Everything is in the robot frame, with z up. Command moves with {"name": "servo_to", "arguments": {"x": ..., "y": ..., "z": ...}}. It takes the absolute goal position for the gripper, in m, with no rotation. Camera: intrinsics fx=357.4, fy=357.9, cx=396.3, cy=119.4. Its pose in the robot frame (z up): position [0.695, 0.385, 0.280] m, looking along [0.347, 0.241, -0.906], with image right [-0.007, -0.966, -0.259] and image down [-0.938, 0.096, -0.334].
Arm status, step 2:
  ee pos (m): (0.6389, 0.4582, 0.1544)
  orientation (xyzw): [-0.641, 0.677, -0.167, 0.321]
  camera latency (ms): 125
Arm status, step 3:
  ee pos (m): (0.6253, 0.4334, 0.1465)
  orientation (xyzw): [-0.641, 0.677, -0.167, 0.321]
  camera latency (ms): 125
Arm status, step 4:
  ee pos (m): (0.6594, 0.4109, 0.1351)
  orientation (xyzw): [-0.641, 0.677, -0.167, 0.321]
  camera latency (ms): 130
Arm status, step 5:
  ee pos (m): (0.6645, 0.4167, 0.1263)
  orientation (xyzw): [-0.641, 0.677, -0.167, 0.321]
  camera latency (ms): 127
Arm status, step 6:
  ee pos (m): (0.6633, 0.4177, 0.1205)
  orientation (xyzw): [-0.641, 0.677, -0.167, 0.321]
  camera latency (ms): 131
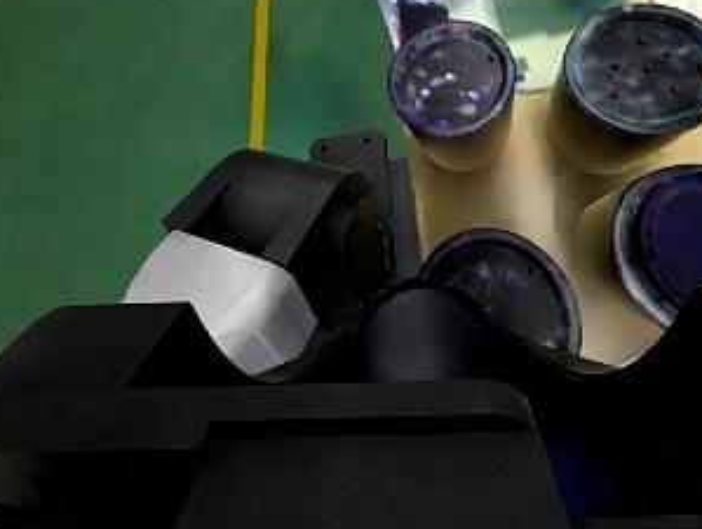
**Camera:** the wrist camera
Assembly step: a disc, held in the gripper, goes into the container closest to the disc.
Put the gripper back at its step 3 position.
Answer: {"name": "servo_to", "arguments": {"x": 0.6253, "y": 0.4334, "z": 0.1465}}

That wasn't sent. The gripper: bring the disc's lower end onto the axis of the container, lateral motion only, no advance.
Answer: {"name": "servo_to", "arguments": {"x": 0.6773, "y": 0.3898, "z": 0.1205}}
